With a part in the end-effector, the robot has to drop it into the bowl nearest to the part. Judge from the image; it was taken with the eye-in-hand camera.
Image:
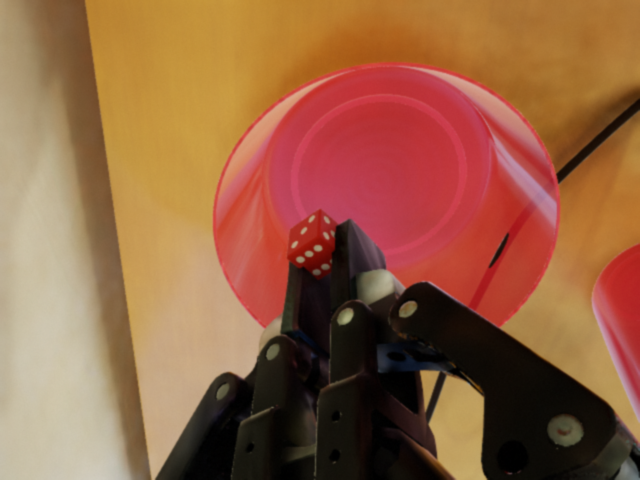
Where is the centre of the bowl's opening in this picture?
x=382, y=238
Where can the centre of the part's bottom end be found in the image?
x=318, y=230
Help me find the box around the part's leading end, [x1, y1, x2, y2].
[288, 206, 349, 252]
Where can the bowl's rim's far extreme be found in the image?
x=384, y=365
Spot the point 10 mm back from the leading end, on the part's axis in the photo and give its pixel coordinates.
x=317, y=250
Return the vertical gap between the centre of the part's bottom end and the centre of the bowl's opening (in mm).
6 mm
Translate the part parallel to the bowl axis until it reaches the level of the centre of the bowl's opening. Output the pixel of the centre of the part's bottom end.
x=319, y=222
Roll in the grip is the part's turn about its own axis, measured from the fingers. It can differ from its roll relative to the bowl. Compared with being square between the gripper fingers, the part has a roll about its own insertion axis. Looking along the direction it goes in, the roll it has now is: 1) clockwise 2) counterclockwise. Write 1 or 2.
2
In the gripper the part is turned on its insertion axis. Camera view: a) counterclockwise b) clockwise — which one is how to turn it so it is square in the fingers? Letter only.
b
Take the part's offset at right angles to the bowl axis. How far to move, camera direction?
8 mm away from the camera.
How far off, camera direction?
8 mm too close to the camera.
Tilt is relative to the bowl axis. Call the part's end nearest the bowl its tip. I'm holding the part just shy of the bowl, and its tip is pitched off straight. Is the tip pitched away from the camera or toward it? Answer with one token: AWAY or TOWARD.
TOWARD
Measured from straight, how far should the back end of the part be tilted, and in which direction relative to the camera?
13°, toward the camera
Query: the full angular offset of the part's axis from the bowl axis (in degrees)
13 deg
